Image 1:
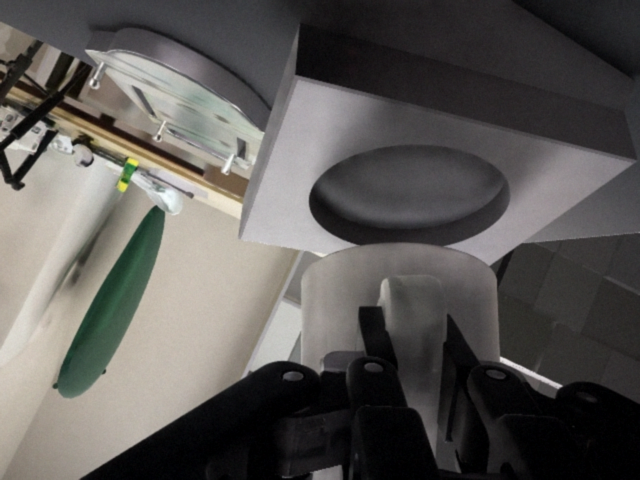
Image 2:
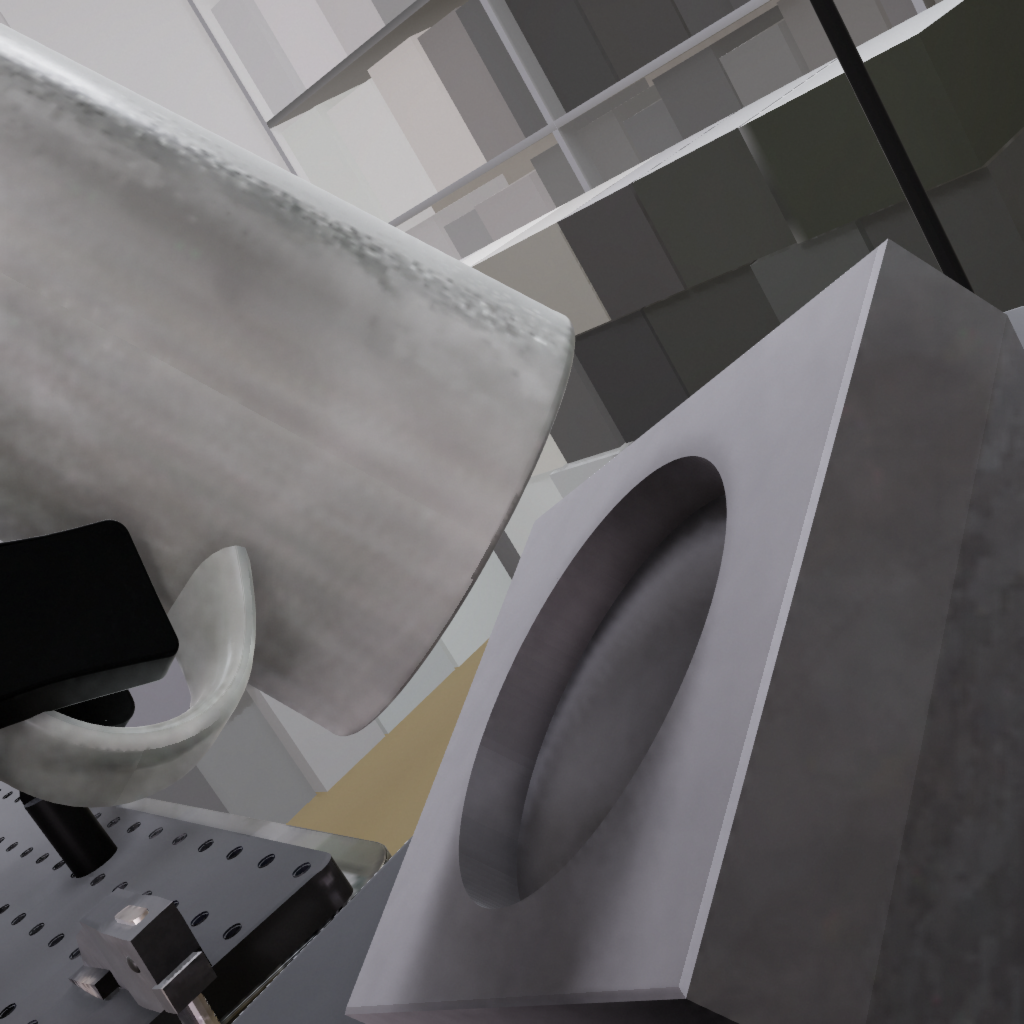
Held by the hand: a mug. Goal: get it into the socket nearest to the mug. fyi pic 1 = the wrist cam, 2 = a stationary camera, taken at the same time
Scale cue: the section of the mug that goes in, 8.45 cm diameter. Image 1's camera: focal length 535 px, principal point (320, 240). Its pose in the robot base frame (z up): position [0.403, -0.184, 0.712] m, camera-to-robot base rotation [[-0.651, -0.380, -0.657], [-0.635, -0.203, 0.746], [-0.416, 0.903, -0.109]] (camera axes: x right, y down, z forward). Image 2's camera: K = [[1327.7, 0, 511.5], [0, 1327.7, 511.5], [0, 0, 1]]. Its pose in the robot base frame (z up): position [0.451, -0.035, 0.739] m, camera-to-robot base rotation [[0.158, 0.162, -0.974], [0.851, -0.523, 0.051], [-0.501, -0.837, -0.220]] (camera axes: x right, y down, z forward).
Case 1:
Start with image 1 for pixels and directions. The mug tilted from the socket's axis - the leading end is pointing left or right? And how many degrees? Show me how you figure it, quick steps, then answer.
Leading end at (396, 284)
30 mm back along its center line: (397, 351)
If it were straight, that would be at (397, 350)
The difference has a component of 0.2 px left
At about 2.43 px/mm, that's 0.2 / 2.43 = 0.1 mm
Its rear end leans asin(0.1 / 30) = 0° that way
Answer: 0°
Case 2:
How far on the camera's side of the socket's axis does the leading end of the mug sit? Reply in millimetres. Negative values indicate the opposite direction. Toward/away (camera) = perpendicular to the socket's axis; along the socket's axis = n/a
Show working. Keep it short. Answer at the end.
Image 1: leading end at (396, 284), socket at (406, 206)
Image 2: leading end at (453, 525), socket at (582, 672)
Let g be the gap along the axis, d the offset away from image 1's camera, and s the offset to the right in image 1
s ≈ -5.4 mm
In image 1 it looks 34.2 mm out along the axis: 0.85 g + 0.52 d + 0.01 s = 34.2
In image 2 it looks -12.7 mm across the axis (down is positive): -0.66 d + 0.76 s = -12.7
Solving: g = 32.3 mm, d = 13.0 mm
Answer: -13.0
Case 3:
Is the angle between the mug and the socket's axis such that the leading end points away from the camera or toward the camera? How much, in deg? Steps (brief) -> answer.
Leading end at (396, 284)
30 mm back along its center line: (397, 351)
If it were straight, that would be at (397, 350)
The difference has a component of 0.2 px away from the camera
At about 0.69 px/mm, that's 0.2 / 0.69 = 0.3 mm
Its rear end leans asin(0.3 / 30) = 1° that way, so its leading end points toward the camera
Answer: Toward, 1°
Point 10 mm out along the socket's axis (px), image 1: (407, 225)
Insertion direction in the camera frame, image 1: [0.05, -0.88, 0.46]
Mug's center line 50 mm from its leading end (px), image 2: (201, 386)
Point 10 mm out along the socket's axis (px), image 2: (534, 647)
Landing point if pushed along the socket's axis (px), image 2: (603, 605)
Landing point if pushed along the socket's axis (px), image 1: (395, 221)
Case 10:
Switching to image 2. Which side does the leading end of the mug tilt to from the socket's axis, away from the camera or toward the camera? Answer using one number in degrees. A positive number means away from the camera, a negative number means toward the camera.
0
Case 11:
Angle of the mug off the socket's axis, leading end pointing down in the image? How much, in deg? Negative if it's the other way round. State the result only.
1
